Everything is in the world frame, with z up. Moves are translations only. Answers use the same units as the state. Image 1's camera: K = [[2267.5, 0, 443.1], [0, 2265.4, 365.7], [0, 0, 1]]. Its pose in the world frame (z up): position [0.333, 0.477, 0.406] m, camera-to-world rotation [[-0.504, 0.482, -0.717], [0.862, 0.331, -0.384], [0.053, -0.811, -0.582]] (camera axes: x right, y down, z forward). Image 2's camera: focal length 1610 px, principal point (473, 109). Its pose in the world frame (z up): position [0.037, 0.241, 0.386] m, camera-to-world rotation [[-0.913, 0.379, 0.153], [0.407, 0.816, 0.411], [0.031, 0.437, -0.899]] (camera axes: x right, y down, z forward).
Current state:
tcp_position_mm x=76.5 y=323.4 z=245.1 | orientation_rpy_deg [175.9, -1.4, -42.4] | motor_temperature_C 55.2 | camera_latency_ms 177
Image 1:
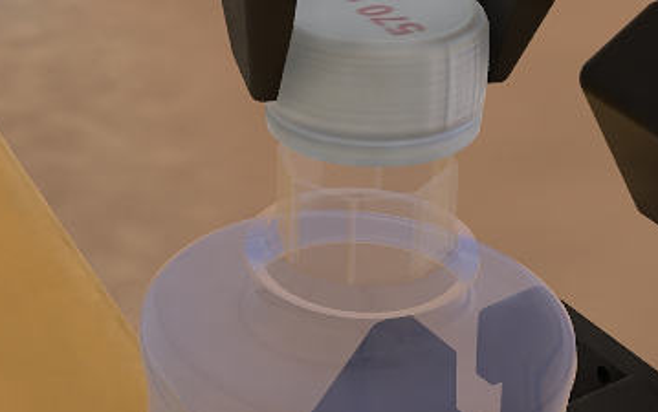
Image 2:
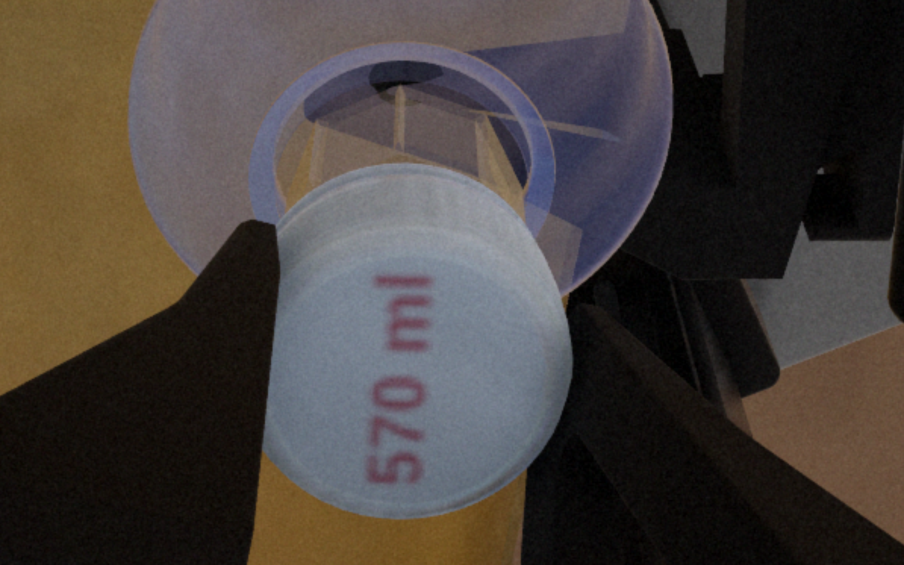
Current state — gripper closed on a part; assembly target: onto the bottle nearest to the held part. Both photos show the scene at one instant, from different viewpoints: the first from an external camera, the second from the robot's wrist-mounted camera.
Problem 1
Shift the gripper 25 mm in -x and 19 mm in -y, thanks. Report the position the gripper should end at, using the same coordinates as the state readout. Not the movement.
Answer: x=51.5 y=304.4 z=245.1
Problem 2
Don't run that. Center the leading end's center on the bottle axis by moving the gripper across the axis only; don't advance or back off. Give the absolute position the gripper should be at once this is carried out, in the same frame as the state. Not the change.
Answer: x=75.5 y=321.9 z=245.1
